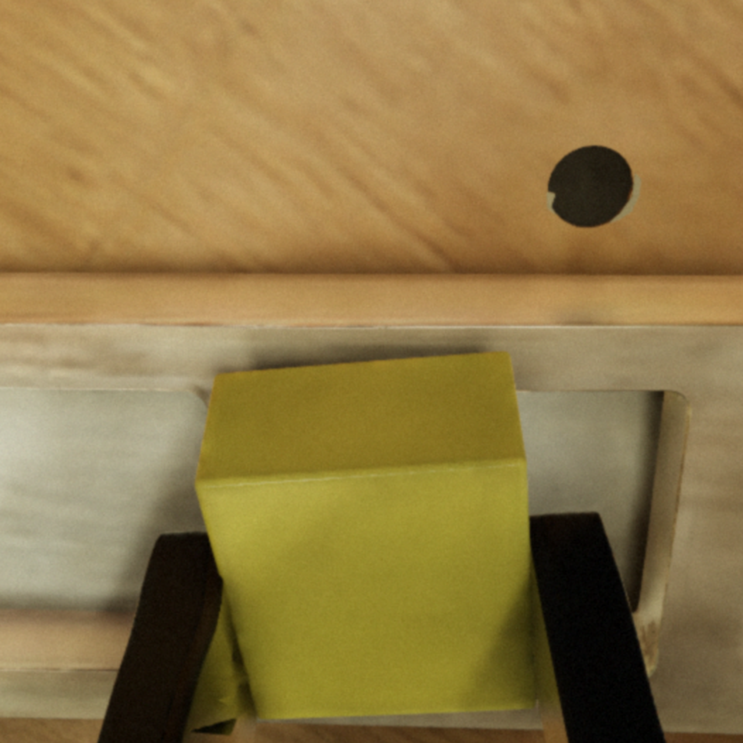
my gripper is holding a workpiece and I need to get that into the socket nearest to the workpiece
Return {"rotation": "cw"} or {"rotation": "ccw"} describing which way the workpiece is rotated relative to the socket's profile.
{"rotation": "ccw"}
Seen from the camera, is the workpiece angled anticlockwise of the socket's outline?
Yes
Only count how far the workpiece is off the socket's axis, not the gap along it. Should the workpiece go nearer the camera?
No
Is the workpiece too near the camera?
Yes
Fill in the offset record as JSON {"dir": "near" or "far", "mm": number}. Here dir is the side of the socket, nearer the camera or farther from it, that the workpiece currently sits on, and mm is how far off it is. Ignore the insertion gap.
{"dir": "near", "mm": 12}
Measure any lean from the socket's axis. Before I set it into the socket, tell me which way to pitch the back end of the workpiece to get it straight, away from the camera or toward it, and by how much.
Toward the camera by 11°
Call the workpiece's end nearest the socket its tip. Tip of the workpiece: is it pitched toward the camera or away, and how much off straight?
Toward, 11°
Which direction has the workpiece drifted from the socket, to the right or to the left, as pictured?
It has drifted to the left.
